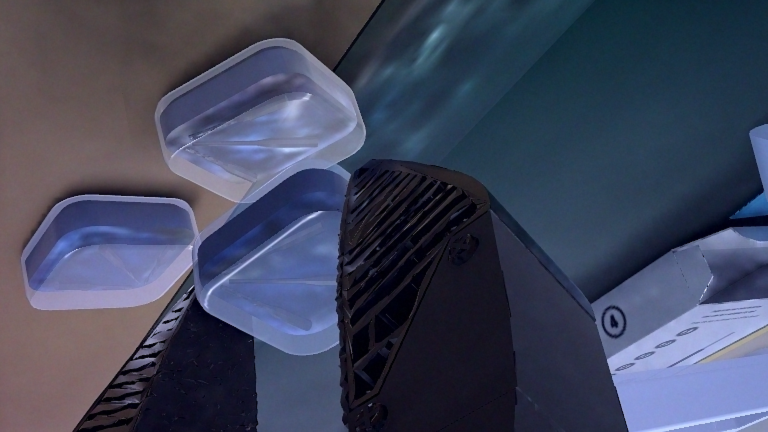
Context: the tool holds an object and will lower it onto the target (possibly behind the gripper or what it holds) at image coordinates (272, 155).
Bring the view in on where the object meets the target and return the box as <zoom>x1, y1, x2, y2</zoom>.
<zoom>150, 0, 510, 360</zoom>
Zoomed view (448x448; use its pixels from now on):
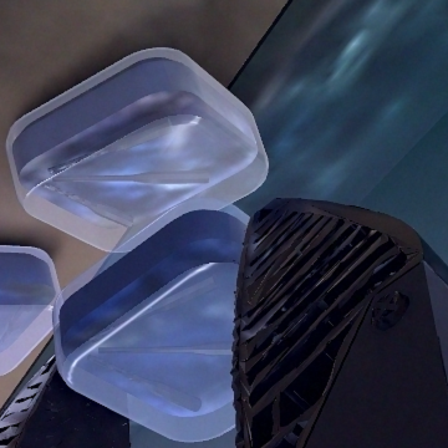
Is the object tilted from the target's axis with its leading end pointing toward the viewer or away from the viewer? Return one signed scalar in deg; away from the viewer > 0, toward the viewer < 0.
18
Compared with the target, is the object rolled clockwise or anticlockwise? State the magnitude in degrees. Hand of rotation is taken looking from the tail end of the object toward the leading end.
8° anticlockwise
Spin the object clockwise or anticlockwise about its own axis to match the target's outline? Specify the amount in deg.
8° clockwise
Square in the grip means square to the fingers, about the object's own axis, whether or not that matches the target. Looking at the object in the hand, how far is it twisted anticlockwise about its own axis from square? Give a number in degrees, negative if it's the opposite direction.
0
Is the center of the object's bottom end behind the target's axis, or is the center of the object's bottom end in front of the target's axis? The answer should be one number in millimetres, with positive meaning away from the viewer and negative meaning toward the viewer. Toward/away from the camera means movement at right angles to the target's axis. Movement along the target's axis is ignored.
-3
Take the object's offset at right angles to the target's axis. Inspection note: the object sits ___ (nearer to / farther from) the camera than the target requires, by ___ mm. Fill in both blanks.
Nearer to, 3 mm
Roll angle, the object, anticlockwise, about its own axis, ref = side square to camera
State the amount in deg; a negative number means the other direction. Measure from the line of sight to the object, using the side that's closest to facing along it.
34
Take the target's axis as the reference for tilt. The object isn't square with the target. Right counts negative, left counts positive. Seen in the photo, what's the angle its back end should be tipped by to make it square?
-4°
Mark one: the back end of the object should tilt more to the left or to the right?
right
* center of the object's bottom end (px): (192, 292)
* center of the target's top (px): (151, 194)
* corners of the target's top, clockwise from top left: (5, 209), (187, 106), (283, 180), (123, 264)
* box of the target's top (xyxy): [5, 106, 283, 264]
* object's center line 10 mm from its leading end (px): (202, 341)
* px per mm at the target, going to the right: 6.0
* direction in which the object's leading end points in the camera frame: [-0.20, -0.72, 0.66]
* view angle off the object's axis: 49°
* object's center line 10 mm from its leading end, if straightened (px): (209, 349)
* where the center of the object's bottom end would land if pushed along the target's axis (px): (158, 182)
